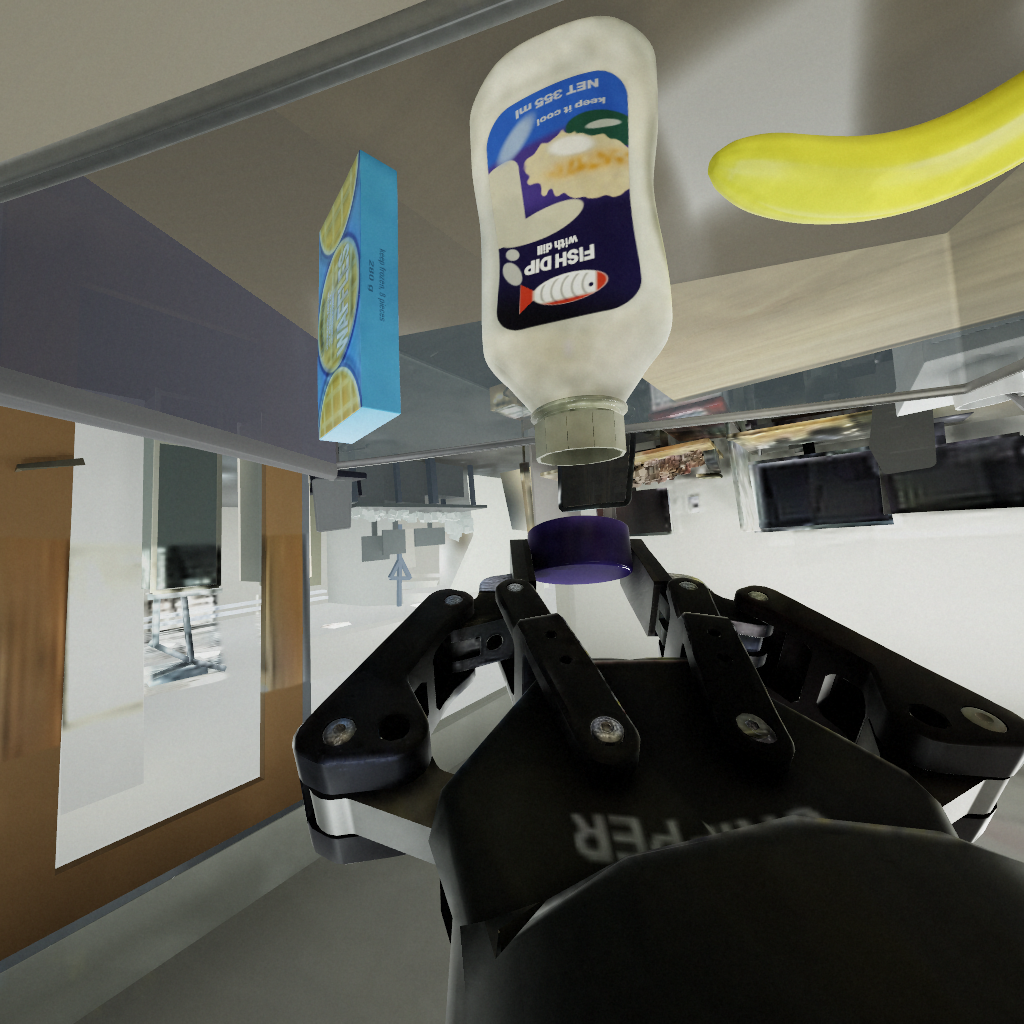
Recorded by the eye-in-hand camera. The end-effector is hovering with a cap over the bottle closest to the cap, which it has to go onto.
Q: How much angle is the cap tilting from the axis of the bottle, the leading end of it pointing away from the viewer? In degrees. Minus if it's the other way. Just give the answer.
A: 16
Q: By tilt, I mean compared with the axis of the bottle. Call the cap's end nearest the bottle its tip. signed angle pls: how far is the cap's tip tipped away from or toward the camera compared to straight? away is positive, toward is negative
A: +16°
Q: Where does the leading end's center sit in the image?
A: [576, 532]
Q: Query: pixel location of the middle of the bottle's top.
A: [580, 457]
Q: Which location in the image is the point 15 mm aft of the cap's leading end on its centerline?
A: [579, 568]
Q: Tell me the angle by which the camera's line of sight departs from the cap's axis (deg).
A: 73 degrees
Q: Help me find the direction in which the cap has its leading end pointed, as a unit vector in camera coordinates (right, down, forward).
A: [-0.02, -0.94, 0.34]
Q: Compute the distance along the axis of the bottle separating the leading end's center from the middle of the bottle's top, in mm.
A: 30 mm
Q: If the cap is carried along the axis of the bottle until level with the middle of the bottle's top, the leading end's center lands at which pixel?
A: [571, 457]
